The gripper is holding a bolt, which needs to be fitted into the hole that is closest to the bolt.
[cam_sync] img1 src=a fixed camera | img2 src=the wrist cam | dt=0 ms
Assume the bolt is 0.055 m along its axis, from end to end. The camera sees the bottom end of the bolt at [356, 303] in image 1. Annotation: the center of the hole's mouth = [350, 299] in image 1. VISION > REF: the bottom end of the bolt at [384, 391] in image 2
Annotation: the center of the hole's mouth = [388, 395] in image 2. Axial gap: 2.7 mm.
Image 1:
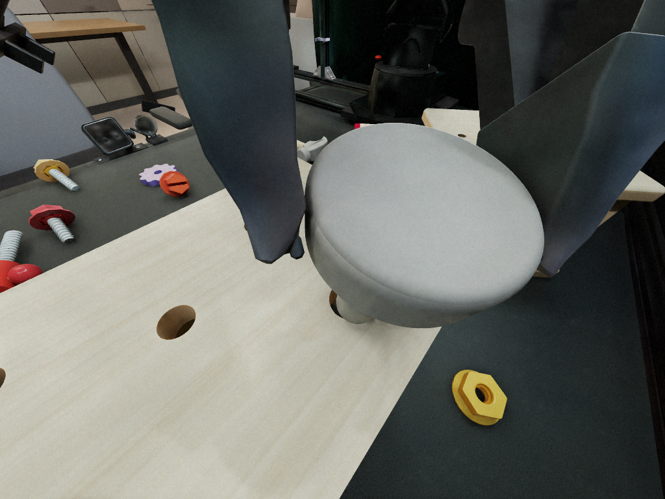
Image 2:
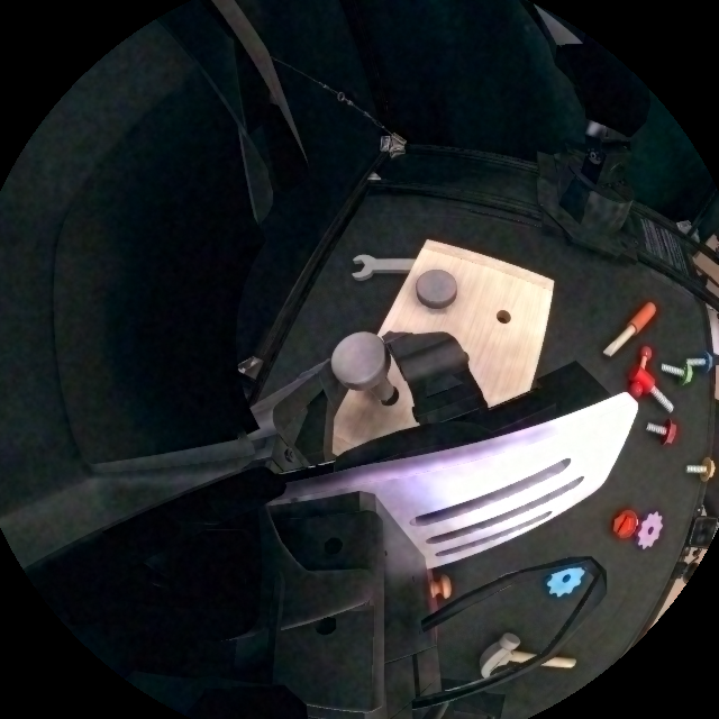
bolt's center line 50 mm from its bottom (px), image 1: [411, 211]
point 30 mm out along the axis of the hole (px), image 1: [359, 246]
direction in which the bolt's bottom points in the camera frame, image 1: [-0.08, 0.50, 0.86]
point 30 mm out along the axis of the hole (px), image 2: [380, 385]
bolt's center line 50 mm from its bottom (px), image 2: [360, 359]
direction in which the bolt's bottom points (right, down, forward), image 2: [0.35, 0.46, 0.82]
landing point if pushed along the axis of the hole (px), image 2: [385, 392]
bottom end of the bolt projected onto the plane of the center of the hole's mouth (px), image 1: [355, 306]
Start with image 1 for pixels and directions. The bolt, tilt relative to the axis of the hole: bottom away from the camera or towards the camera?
away
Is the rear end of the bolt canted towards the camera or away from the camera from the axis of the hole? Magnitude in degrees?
towards, 8°
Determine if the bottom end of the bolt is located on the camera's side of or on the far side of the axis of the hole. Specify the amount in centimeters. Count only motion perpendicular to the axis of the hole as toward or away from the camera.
camera's side, 0.25 cm
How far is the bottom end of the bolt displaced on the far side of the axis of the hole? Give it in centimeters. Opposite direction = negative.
-0.25
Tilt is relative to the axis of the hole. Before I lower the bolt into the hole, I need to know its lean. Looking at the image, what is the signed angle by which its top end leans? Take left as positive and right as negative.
-6°
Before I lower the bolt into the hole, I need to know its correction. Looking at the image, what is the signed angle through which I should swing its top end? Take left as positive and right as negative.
6°
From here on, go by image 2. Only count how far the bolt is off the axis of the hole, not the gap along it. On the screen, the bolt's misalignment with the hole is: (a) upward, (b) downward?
(a) upward
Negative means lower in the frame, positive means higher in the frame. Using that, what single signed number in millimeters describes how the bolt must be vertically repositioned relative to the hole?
-2.5 mm
